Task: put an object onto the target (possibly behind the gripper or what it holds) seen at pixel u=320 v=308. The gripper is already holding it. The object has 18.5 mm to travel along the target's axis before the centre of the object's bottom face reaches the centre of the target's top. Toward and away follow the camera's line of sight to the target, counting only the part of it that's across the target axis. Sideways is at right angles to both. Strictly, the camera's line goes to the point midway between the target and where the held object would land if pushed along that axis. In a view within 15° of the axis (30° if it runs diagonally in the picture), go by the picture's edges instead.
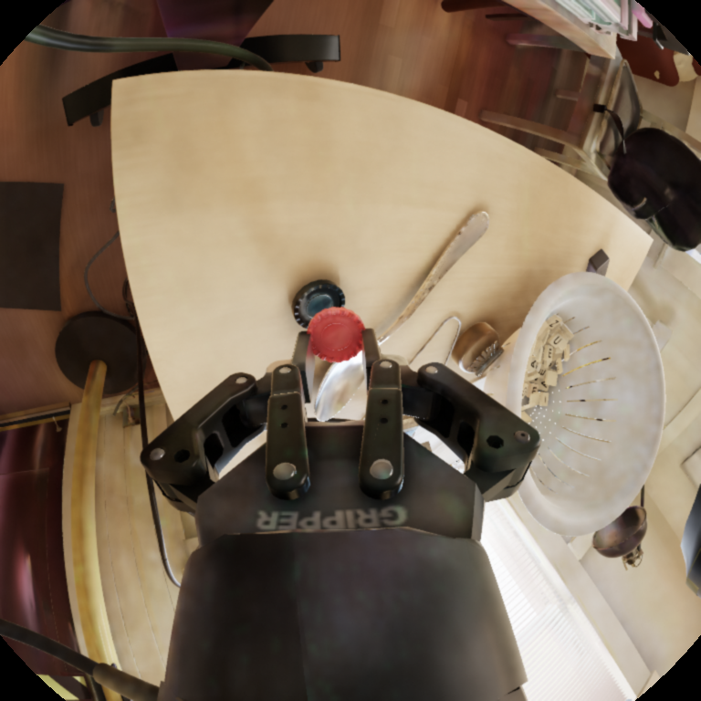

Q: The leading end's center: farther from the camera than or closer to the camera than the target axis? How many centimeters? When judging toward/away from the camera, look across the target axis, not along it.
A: Farther, 0.53 cm
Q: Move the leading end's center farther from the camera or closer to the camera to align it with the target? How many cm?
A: Closer, 0.53 cm
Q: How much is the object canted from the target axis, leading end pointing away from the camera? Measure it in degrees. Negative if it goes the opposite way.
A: +24
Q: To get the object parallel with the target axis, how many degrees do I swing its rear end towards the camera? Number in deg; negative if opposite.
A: -24
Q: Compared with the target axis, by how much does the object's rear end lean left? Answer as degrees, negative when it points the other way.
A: +13
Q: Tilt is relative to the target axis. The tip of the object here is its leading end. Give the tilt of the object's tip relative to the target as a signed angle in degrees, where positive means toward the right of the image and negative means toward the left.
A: +13°
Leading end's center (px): x=336, y=333
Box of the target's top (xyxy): [294, 284, 345, 329]
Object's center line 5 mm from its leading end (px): x=336, y=337
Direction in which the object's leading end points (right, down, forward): [-0.06, -0.50, 0.87]
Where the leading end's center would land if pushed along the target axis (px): x=323, y=314
